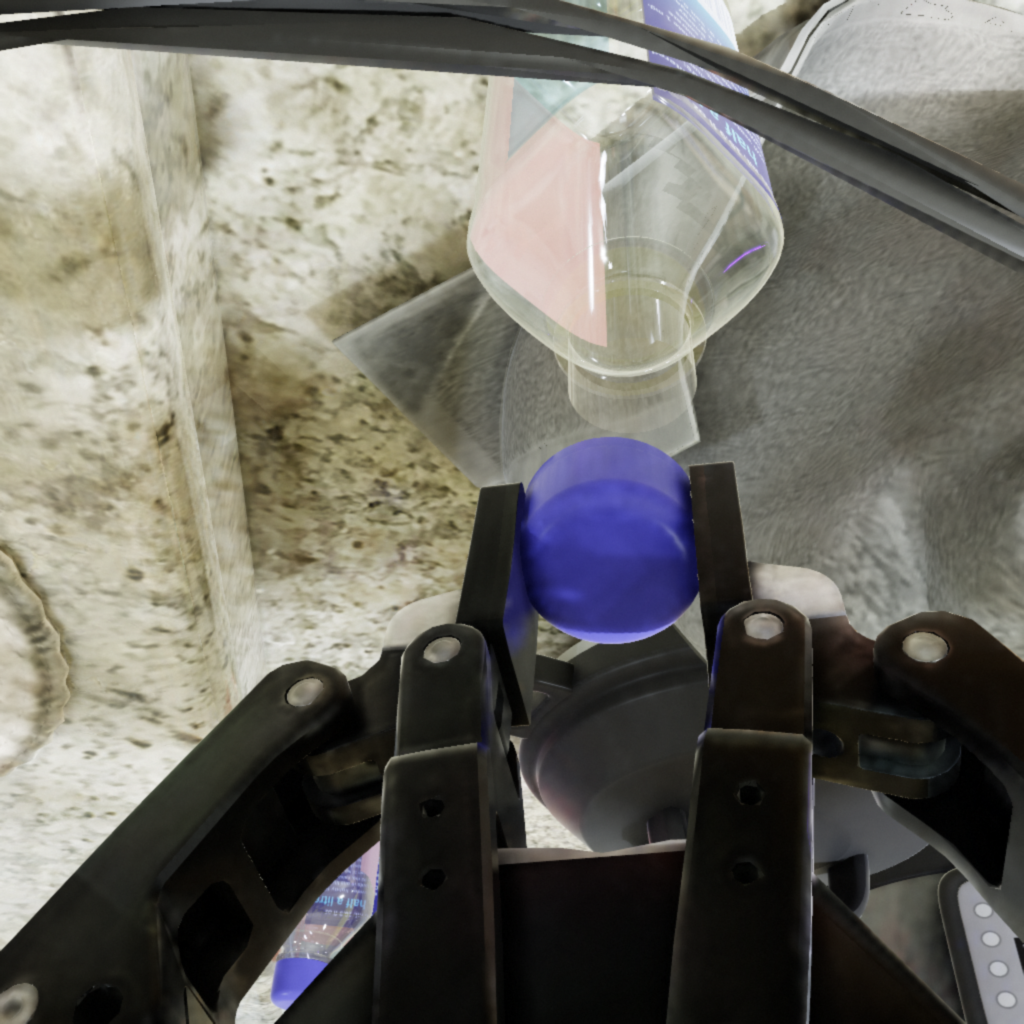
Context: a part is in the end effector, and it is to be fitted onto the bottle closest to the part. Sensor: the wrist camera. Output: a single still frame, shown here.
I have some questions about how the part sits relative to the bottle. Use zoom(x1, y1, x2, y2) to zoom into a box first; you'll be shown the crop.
zoom(400, 230, 800, 630)
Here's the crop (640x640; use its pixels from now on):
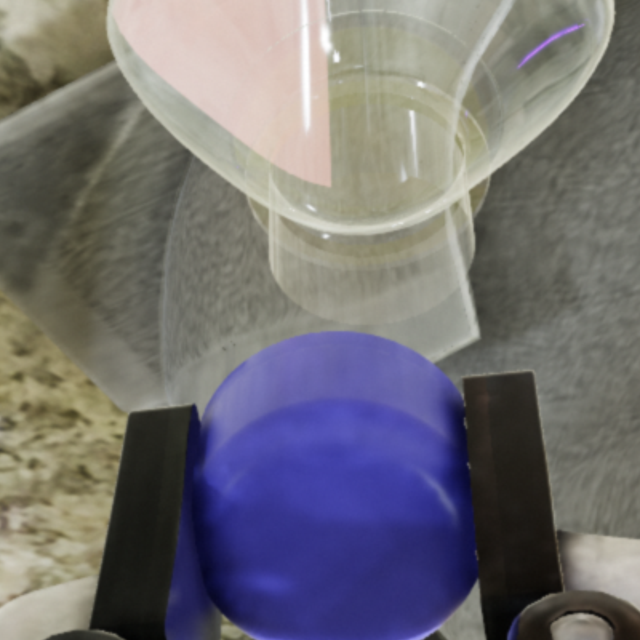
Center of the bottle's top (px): (371, 252)
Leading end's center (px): (335, 458)
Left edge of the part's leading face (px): (195, 463)
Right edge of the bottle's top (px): (476, 247)
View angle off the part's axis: 28°
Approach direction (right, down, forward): [0.04, -0.76, 0.65]
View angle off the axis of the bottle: 42°
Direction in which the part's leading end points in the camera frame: [0.08, -0.47, 0.88]
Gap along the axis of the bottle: 33.7 mm
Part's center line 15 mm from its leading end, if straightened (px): (338, 567)
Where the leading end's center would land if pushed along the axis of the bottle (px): (330, 253)
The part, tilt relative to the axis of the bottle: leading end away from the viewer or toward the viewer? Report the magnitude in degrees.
21° away
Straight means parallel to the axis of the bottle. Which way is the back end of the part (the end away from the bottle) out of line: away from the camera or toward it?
Toward it
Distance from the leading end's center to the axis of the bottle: 5.0 mm
